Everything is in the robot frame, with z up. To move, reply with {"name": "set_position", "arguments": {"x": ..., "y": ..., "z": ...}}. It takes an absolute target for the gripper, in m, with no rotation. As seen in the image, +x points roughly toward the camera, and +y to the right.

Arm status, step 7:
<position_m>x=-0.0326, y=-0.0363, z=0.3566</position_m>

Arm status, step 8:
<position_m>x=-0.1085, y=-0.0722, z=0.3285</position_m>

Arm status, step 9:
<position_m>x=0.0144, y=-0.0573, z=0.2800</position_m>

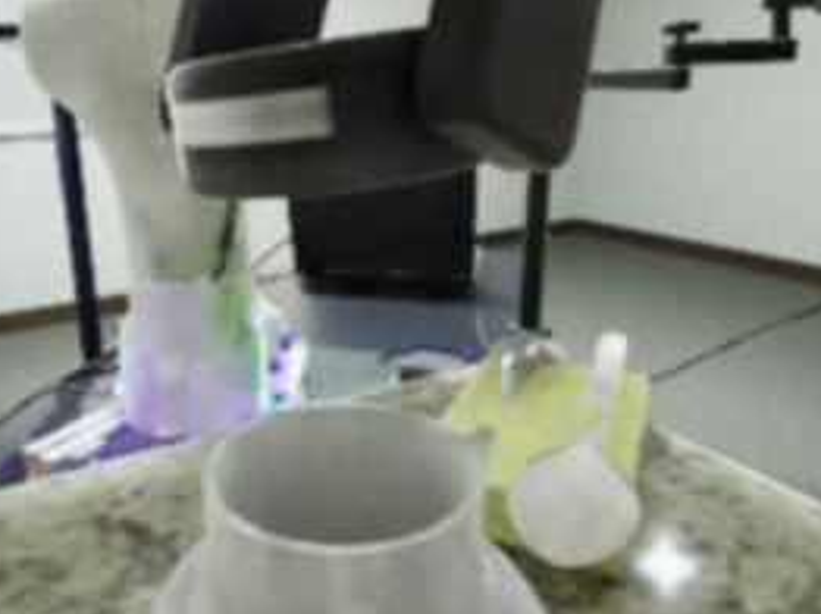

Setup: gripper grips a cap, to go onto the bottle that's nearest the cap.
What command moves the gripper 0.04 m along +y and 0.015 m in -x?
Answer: {"name": "set_position", "arguments": {"x": -0.0006, "y": -0.0173, "z": 0.2800}}
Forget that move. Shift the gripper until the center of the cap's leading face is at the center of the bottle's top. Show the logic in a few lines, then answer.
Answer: Now at x=0.0144, y=-0.0573, z=0.2800
Move by x=0.0192, y=0.0001, z=-0.0313
x: 0.0144 + 0.0192 = 0.0336
y: -0.0573 + 0.0001 = -0.0572
z: 0.2800 - 0.0313 = 0.2487
So: {"name": "set_position", "arguments": {"x": 0.0336, "y": -0.0572, "z": 0.2487}}
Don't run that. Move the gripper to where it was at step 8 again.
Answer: {"name": "set_position", "arguments": {"x": -0.1085, "y": -0.0722, "z": 0.3285}}
